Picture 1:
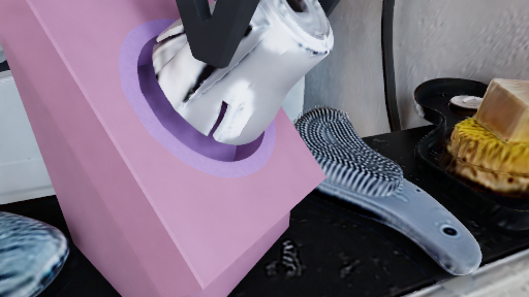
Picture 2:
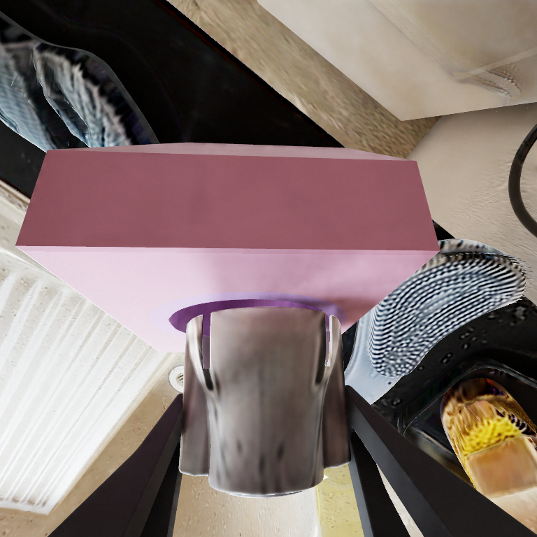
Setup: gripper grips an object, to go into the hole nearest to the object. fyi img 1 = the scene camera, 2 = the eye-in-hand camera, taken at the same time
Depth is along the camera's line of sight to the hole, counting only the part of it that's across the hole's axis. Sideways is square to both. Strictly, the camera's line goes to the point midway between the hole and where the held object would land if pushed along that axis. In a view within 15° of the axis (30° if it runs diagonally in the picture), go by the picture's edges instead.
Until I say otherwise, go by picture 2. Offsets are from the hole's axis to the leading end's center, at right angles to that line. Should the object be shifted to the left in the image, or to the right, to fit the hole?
It should be shifted to the left.
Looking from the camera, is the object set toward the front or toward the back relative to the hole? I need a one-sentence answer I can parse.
It is set toward the front.
